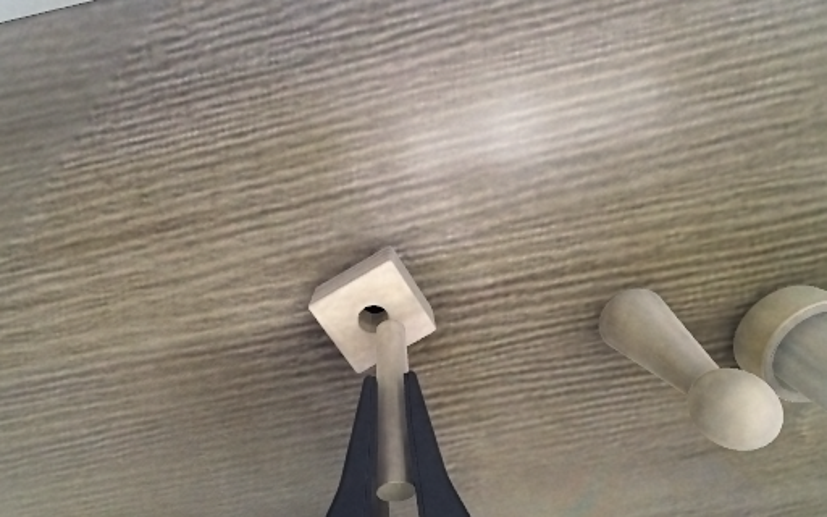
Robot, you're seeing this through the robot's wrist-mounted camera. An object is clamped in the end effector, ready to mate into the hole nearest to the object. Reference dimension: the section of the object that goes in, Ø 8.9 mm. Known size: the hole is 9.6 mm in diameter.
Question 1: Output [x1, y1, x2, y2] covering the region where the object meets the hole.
[300, 270, 470, 440]
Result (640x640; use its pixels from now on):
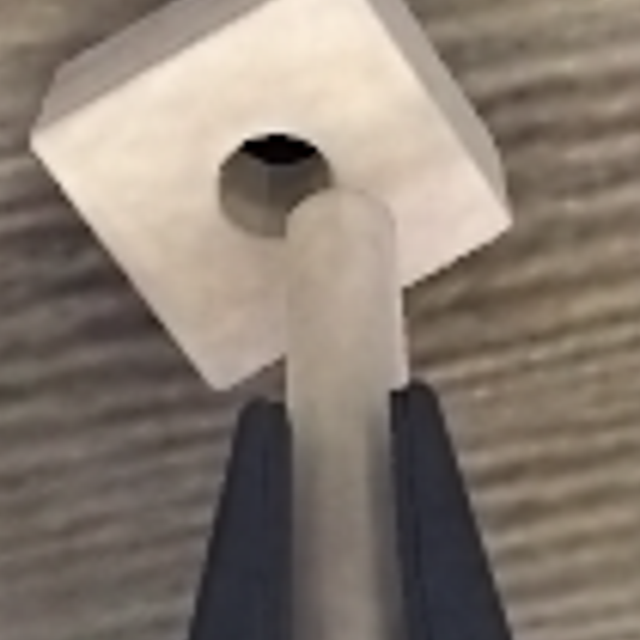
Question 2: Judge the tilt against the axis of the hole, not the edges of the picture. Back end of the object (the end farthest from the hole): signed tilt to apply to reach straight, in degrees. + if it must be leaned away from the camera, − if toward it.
-18°
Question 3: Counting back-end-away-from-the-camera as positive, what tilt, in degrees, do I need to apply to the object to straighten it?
-18 degrees
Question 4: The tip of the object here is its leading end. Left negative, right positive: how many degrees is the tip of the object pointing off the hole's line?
-2°
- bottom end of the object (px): (341, 223)
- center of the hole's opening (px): (276, 190)
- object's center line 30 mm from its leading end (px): (356, 553)
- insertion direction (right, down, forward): [-0.06, -0.32, 0.95]
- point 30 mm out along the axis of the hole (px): (263, 394)
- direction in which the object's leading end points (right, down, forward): [-0.07, -0.60, 0.79]
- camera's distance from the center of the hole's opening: 14.3 cm
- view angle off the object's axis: 46 deg
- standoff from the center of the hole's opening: 5.4 mm
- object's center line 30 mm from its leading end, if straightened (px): (344, 444)
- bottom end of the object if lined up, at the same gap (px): (274, 221)
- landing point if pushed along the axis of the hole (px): (340, 193)
